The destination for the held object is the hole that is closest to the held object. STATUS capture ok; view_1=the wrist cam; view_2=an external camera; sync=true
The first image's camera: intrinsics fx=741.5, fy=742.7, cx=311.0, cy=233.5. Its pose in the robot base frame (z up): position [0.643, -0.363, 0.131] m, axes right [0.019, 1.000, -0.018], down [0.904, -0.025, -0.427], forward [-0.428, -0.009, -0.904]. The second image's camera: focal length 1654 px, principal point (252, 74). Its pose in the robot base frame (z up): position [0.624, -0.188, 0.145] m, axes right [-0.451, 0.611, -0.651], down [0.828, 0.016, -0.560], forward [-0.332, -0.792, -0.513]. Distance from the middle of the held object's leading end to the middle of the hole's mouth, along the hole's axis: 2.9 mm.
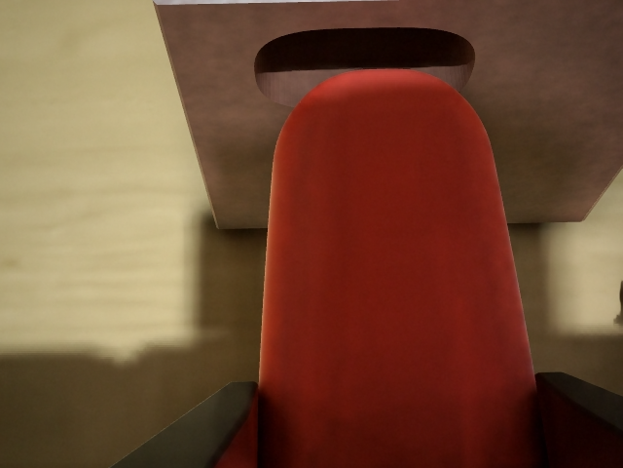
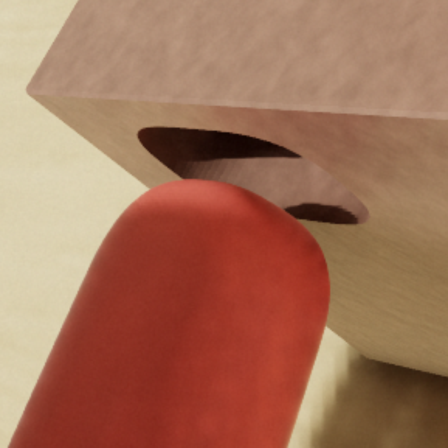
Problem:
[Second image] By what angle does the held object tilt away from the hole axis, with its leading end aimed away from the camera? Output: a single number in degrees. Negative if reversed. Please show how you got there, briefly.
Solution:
If it were straight, the held object would be seen about 74° from end-on
It's seen about 78° from end-on
Its back end leans 78 - 74 = 4° further from the camera, so its leading end points nearer to the camera
So: -4
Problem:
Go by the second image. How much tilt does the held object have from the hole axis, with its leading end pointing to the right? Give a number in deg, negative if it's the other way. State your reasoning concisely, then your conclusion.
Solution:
Leading end at (244, 193)
30 mm back along its center line: (154, 422)
If it were straight, that would be at (130, 409)
The difference has a component of 28.0 px to the right
At about 8.38 px/mm, that's 28.0 / 8.38 = 3.3 mm
Its back end leans asin(3.3 / 30) = 6° that way, so its leading end points to the left
So: -6
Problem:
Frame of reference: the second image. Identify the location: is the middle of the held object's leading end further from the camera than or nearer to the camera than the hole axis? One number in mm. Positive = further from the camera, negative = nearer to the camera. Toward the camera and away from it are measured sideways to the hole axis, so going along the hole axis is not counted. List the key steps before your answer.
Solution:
The second image: leading end at (244, 193), hole at (248, 175)
The first image: leading end at (376, 83), hole at (363, 71)
Let g be the gap along the axis, d the offset away from the second image's camera, and s the offset to the right in the second image
s ≈ 0.6 mm
In the second image it looks 2.3 mm out along the axis: 0.96 g + 0.28 d = 2.3
In the first image it looks 2.0 mm across the axis (right is positive): -0.87 d + 0.5 s = 2.0
Solving: g = 3.0 mm, d = -2.0 mm
So: -2.0
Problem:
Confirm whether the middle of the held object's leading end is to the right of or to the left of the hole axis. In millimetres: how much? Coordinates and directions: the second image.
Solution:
0.6 mm right
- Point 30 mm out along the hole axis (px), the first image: (373, 233)
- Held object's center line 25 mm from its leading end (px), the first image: (385, 227)
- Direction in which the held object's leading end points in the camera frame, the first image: [-0.03, -0.95, 0.31]
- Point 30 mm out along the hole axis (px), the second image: (136, 387)
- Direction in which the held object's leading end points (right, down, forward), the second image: [0.36, -0.89, 0.27]
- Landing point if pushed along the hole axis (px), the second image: (255, 173)
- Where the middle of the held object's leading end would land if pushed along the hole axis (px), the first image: (375, 69)
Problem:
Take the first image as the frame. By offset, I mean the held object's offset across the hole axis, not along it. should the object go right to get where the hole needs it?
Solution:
no
